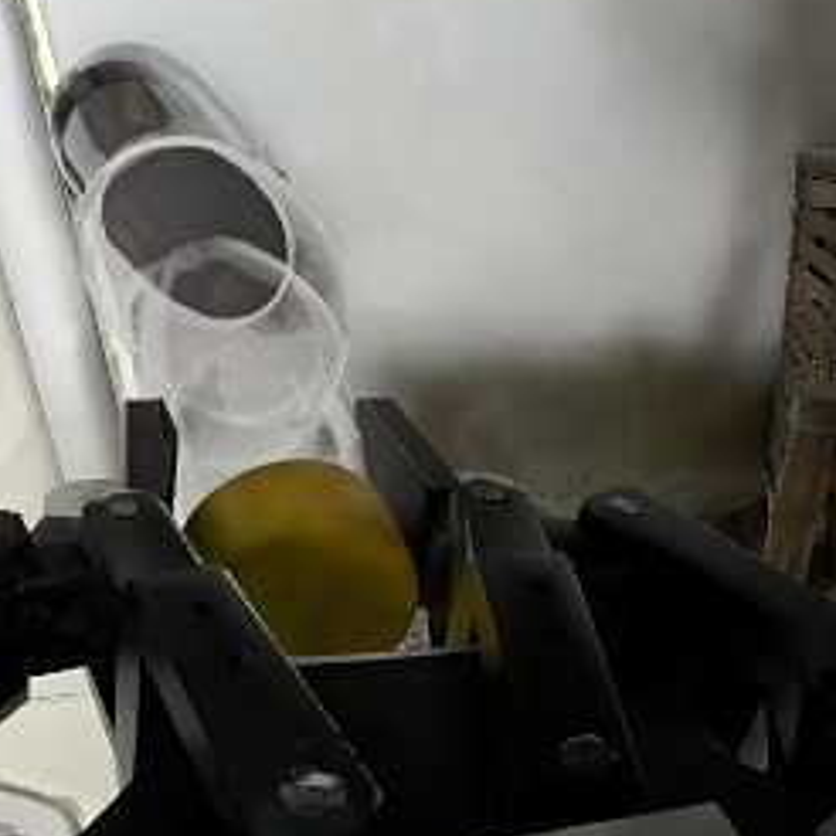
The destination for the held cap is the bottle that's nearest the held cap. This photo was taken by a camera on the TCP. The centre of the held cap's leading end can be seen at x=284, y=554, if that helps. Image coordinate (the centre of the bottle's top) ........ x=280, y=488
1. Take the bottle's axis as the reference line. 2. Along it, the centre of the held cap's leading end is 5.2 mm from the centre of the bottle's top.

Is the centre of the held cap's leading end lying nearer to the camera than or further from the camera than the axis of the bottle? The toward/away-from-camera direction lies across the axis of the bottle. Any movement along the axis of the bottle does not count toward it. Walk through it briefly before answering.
Leading end at x=284, y=554, bottle at x=280, y=488
Gap along the axis ≈ 5.2 mm
Pushed straight on, it lands at x=278, y=534
Its miss has a component of 43.6 px further from the camera
Scale that way ≈ 5.04 px/mm
Offset = 43.6 / 5.04 = 8.7 mm
Answer: Further
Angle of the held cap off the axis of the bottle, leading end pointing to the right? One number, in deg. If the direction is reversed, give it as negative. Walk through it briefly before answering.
Leading end at x=284, y=554
10 mm back along its center line: x=297, y=592
If it were straight, that would be at x=297, y=594
The difference has a component of 0.6 px to the right
At about 6.85 px/mm, that's 0.6 / 6.85 = 0.1 mm
Its back end leans asin(0.1 / 10) = 1° that way, so its leading end points to the left
Answer: -1
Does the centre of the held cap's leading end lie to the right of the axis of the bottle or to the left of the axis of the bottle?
Left
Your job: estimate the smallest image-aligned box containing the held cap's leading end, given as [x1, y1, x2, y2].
[174, 457, 392, 639]
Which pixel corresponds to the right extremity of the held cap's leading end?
x=390, y=516
